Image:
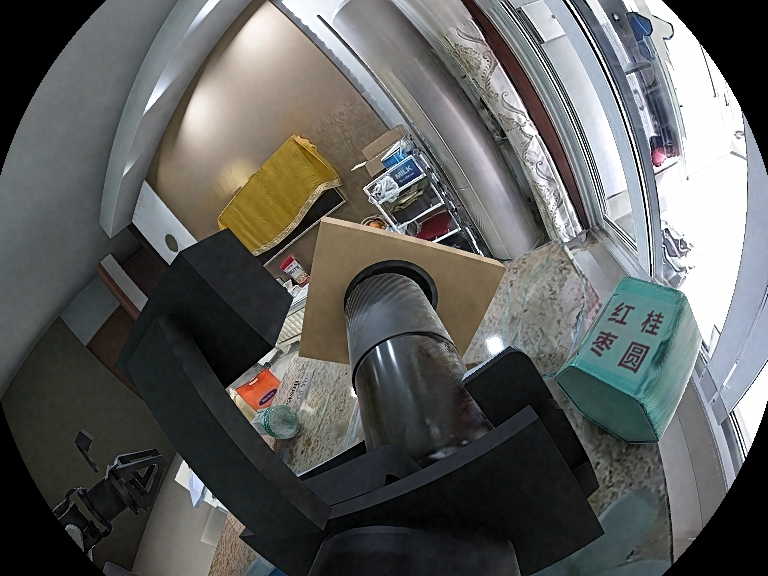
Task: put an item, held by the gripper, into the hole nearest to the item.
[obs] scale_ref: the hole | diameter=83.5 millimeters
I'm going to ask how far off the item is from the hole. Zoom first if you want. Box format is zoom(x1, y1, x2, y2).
zoom(250, 150, 610, 510)
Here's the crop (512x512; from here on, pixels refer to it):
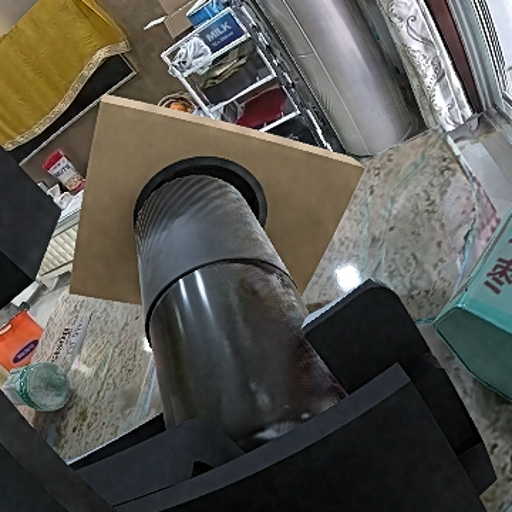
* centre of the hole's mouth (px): [201, 219]
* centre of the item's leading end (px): [194, 229]
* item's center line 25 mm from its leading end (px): [200, 249]
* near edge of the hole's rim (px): [188, 166]
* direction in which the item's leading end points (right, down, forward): [-0.15, -0.41, 0.90]
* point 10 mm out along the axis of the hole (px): [203, 227]
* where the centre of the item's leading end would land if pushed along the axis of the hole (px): [192, 221]
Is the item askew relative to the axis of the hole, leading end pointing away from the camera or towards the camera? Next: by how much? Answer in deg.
2 deg away
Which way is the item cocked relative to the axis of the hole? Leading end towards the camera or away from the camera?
away
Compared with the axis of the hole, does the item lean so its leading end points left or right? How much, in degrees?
3 deg left
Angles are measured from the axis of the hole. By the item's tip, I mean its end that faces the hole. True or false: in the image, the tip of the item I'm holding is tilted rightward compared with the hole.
False
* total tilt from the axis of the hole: 4 deg
